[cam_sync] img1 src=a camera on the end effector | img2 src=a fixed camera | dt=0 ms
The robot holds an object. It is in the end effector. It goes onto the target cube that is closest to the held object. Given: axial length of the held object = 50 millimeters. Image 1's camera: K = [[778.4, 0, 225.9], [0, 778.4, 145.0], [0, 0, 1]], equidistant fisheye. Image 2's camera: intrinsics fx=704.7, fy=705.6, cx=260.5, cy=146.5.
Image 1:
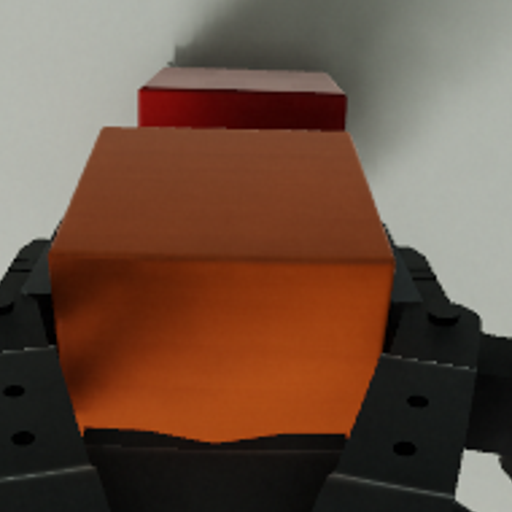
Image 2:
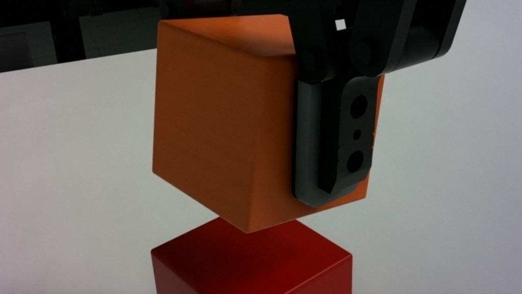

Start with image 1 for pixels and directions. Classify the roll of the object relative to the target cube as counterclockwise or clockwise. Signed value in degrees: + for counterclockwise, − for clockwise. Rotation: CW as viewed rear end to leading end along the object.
0
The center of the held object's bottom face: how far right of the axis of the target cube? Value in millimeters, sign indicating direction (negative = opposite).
-2.6
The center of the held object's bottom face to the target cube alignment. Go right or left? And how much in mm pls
Right, 2.6 mm
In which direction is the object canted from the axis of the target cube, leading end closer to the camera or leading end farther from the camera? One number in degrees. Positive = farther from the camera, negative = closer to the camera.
-11
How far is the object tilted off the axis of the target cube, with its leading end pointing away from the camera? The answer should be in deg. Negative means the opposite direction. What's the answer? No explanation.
-11
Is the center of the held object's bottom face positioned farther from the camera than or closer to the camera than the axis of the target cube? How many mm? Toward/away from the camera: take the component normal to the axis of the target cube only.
Farther, 3.1 mm
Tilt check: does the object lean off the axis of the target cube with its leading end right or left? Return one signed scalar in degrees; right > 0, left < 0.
-2
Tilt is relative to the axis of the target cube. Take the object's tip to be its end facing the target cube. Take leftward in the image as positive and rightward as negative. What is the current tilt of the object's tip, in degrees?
2°
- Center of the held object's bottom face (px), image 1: (223, 236)
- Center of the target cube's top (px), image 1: (239, 192)
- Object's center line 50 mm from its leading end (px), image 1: (219, 393)
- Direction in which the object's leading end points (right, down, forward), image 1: [0.01, -0.39, 0.92]
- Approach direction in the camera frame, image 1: [0.03, -0.20, 0.98]
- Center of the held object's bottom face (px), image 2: (257, 186)
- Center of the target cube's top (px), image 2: (249, 251)
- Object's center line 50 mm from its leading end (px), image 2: (272, 32)
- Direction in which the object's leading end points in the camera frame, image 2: [-0.09, 0.94, 0.34]
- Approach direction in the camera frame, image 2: [0.05, 0.88, 0.48]
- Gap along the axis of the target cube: 25.8 mm
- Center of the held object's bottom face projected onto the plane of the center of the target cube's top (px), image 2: (261, 251)
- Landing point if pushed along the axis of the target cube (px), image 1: (227, 203)
